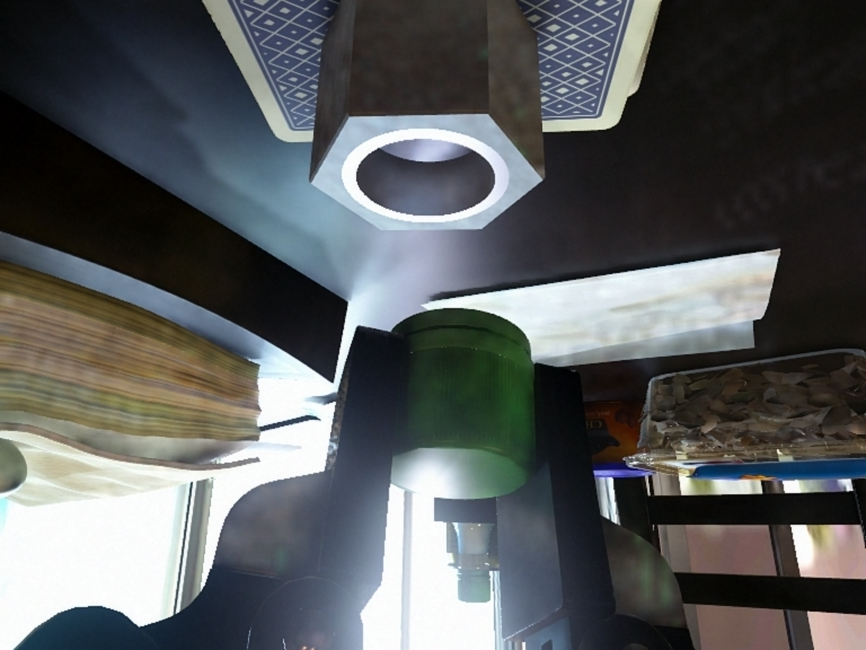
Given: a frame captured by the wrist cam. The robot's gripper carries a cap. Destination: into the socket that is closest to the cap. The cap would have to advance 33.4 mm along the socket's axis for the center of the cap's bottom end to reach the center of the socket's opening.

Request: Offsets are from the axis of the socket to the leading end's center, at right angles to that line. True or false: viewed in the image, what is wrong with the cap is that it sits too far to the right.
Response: True

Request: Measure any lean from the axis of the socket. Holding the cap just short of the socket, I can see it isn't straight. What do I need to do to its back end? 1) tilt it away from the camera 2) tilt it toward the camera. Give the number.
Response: 1

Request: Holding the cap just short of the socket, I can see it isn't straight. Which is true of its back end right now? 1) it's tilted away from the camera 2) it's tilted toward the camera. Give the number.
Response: 2

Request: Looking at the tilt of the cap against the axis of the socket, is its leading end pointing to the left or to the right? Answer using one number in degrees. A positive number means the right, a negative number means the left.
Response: 2.3

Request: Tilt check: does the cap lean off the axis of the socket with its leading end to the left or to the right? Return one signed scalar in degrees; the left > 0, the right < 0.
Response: -2.3

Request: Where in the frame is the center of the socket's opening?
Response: [425, 181]

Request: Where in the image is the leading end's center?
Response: [457, 349]

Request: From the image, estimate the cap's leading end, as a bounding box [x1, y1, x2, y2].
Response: [386, 306, 530, 383]

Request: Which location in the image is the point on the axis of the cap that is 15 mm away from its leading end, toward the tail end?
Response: [454, 429]

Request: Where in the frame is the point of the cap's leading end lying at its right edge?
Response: [530, 352]

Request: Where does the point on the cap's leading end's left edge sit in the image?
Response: [385, 345]

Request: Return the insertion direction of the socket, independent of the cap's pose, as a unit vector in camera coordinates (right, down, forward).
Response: [0.01, -0.95, 0.32]

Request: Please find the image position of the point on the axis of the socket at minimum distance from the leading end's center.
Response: [422, 348]

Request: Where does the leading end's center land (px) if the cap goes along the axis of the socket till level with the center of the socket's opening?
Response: [458, 182]

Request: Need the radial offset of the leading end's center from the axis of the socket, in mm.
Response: 6.2
